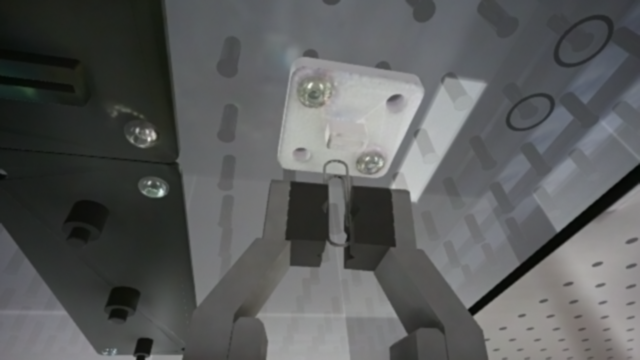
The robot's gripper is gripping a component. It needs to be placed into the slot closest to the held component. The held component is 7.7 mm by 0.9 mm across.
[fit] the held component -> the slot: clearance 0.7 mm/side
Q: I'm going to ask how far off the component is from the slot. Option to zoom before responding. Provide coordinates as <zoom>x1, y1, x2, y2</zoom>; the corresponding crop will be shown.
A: <zoom>250, 90, 410, 250</zoom>
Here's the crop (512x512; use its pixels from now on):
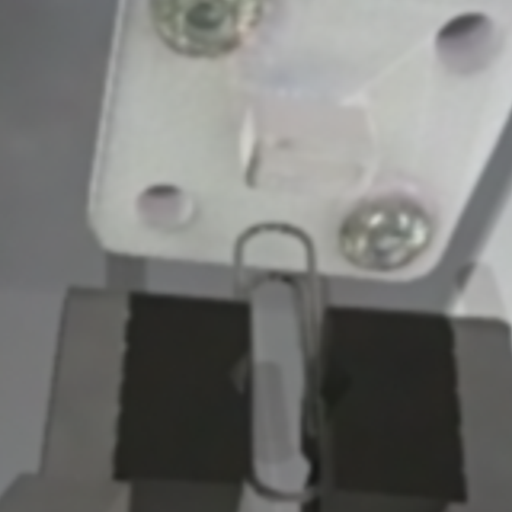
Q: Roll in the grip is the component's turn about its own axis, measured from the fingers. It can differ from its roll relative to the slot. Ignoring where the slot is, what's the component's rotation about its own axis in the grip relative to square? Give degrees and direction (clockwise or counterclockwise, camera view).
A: 6° counterclockwise
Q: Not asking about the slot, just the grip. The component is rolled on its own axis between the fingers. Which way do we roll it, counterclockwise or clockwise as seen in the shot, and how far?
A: Clockwise, 6°
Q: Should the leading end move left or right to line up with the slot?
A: right
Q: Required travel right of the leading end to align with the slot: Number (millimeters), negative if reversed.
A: 5
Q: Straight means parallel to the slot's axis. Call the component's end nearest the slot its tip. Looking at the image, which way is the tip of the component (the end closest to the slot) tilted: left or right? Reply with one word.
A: right
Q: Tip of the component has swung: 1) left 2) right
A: 2
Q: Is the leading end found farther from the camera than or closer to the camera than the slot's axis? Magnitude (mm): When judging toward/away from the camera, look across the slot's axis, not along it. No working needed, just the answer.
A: 4 mm farther
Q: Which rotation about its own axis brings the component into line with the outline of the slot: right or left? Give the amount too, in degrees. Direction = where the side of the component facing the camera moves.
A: 12° right
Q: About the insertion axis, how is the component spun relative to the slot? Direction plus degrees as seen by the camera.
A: CCW 12°
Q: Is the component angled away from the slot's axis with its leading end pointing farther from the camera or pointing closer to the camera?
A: farther
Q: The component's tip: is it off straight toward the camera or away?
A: Away, by 8°.
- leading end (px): (273, 224)
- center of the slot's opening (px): (312, 169)
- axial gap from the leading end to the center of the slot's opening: 3 mm
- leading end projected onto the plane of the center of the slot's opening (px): (271, 205)
